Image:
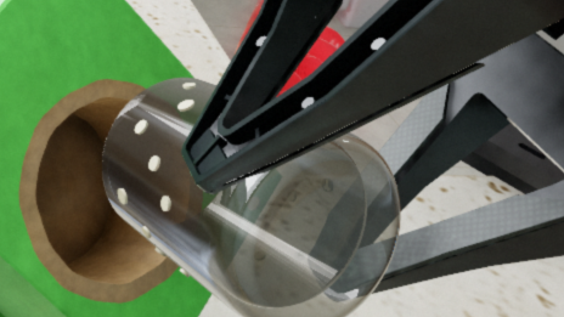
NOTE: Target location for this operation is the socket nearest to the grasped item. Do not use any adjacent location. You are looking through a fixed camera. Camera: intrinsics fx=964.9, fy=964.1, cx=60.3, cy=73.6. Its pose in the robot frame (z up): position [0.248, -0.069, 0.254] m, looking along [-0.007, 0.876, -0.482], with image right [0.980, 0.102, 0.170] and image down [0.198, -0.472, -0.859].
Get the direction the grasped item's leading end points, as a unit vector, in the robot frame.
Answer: [-0.45, 0.84, -0.31]

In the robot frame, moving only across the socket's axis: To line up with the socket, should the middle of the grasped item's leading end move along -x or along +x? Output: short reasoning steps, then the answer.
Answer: Move toward the bottom of the picture ≈ 9.7 mm, along [0.19, -0.56, -0.81]
Move to the far side ≈ -10.2 mm, along [0.85, 0.51, -0.15]
x: 9.7 × 0.19 + -10.2 × 0.85 = -6.8 mm
Answer: -x

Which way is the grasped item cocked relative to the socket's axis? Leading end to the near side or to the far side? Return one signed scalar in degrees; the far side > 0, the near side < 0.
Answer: 5

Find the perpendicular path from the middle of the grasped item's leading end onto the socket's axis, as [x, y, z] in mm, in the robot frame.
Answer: [-6.8, -10.6, -6.2]

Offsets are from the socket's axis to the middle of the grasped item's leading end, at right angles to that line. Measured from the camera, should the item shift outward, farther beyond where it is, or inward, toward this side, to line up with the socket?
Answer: Inward

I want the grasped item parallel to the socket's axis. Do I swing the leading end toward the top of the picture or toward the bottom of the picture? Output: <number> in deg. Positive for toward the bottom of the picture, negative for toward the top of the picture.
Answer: 17

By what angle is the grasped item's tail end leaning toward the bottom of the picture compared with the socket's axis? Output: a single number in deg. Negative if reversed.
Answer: 17
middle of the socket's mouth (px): (116,190)
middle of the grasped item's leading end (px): (170,154)
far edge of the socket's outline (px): (190,189)
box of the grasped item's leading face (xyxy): [99, 77, 237, 229]
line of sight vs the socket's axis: 34°
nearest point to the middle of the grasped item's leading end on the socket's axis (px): (139,190)
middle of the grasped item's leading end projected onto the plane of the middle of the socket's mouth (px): (147,154)
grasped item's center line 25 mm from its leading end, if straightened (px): (233,153)
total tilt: 18°
